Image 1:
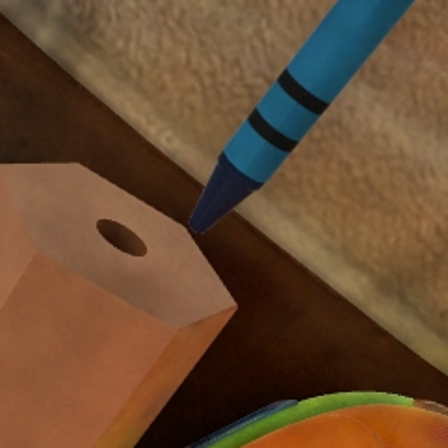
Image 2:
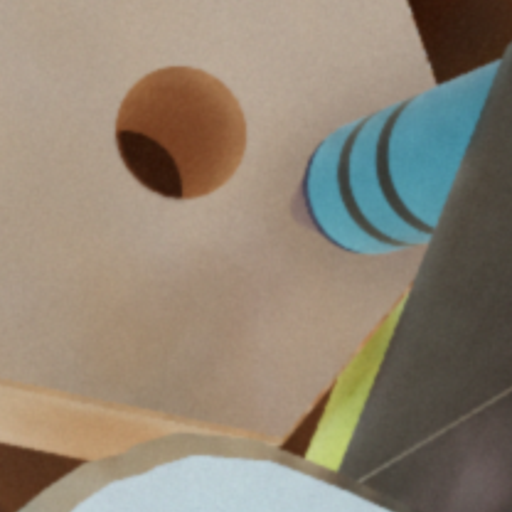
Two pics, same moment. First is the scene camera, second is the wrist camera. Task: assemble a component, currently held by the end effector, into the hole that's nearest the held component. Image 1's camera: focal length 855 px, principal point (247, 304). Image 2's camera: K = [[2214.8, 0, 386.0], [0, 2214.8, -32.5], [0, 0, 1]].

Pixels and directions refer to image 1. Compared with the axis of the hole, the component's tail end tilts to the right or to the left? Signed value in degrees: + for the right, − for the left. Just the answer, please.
3
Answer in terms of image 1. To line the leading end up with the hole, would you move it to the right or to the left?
Left
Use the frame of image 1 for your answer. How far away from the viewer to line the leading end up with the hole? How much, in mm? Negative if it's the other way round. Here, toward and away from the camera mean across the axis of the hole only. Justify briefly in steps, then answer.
Image 1: leading end at (194, 229), hole at (122, 237)
Image 2: leading end at (308, 207), hole at (181, 132)
Let g be the gap along the axis, d the offset away from image 1's camera, and s the offset to the right in image 1
s ≈ 8.1 mm
In image 1 it looks 6.7 mm out along the axis: 0.92 g + 0.39 d - 0.01 s = 6.7
In image 2 it looks 2.3 mm out along the axis: 0.29 g + 0.88 d + 0.37 s = 2.3
Solving: g = 9.0 mm, d = -3.7 mm
=> 3.7
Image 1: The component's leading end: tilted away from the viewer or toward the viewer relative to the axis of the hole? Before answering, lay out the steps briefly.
If it were straight, the component would be seen about 70° from end-on
It's seen about 67° from end-on
Its tail end leans 70 - 67 = 3° toward the viewer, so its leading end points away from the viewer
=> Away
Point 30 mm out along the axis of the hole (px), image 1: (231, 70)
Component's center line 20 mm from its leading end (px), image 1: (279, 122)
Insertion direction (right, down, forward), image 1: [-0.56, 0.74, 0.37]
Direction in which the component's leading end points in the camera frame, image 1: [-0.60, 0.68, 0.42]
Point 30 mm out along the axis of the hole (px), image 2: (298, 15)
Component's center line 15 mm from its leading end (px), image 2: (386, 181)
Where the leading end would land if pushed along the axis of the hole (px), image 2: (273, 231)
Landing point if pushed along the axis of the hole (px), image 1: (161, 276)
